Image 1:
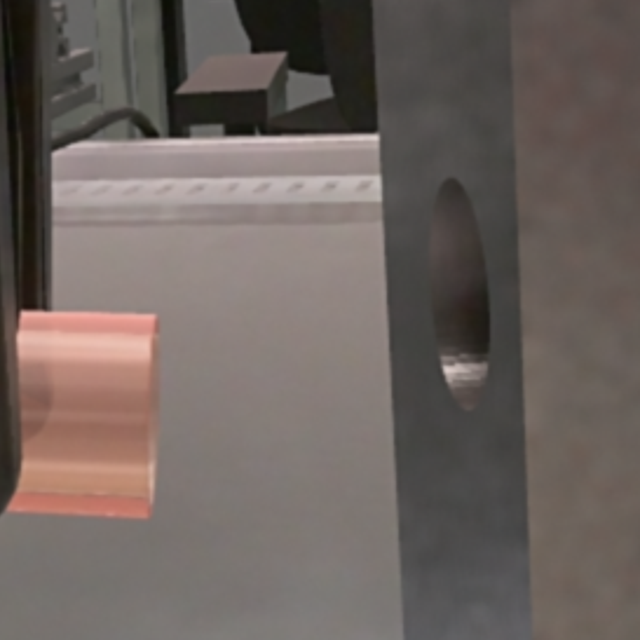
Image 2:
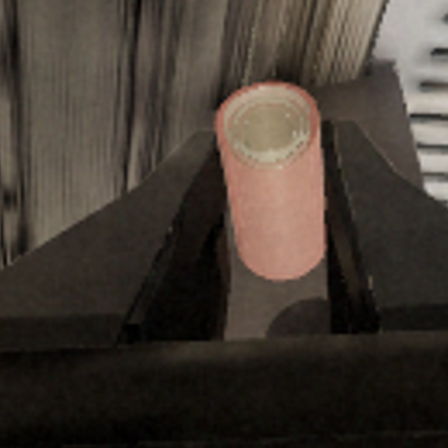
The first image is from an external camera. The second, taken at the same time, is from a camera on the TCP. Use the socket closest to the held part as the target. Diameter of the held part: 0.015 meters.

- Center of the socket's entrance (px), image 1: (457, 294)
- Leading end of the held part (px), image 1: (154, 416)
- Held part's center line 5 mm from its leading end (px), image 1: (86, 414)
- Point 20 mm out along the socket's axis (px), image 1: (186, 316)
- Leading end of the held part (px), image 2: (282, 238)
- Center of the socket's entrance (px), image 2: (312, 342)
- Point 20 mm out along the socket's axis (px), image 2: (289, 285)
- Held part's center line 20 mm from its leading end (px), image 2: (274, 176)
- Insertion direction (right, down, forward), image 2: [0.18, 0.67, 0.72]
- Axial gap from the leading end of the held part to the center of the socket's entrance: 22.9 mm
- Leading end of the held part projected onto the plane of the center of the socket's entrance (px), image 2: (307, 305)
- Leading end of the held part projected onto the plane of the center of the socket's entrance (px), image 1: (461, 389)

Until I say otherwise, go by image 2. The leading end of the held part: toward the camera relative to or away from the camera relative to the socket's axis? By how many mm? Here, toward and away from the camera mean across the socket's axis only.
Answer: 7.0 mm away

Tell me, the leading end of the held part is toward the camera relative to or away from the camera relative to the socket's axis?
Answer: Away

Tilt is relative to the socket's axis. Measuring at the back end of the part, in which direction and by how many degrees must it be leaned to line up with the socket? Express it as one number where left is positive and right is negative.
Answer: +6°

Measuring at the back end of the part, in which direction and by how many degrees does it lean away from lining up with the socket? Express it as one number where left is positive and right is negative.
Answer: -6°

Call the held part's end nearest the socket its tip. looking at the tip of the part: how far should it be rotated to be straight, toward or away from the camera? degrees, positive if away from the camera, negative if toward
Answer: -7°

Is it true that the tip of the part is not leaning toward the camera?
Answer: Yes
